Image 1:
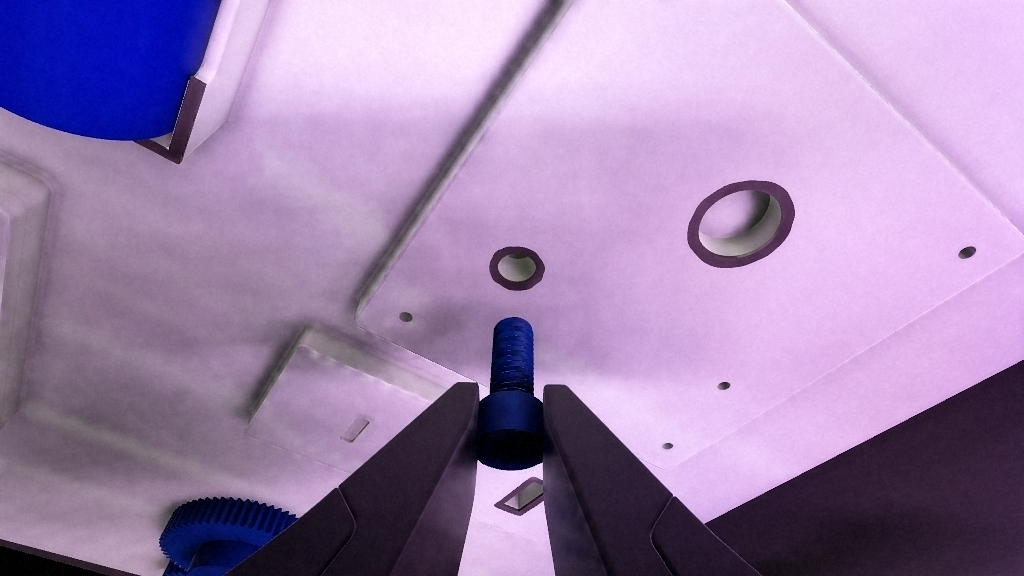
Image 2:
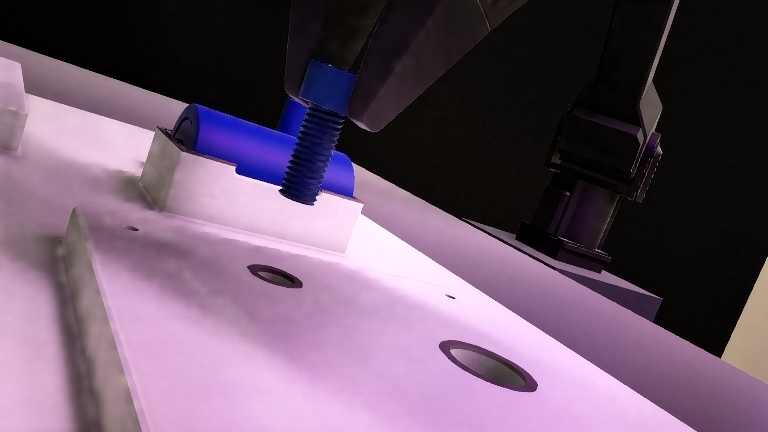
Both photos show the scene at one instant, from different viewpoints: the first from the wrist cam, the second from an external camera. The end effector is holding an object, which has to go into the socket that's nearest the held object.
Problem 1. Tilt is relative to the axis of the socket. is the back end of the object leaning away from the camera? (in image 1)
yes
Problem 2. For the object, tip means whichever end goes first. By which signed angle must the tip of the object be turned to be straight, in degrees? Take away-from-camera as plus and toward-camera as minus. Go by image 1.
+2°
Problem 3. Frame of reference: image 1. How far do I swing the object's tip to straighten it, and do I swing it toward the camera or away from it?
2°, away from the camera
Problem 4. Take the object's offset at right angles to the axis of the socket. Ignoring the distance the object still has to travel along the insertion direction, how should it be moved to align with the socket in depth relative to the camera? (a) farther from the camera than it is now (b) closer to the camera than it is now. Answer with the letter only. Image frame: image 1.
b
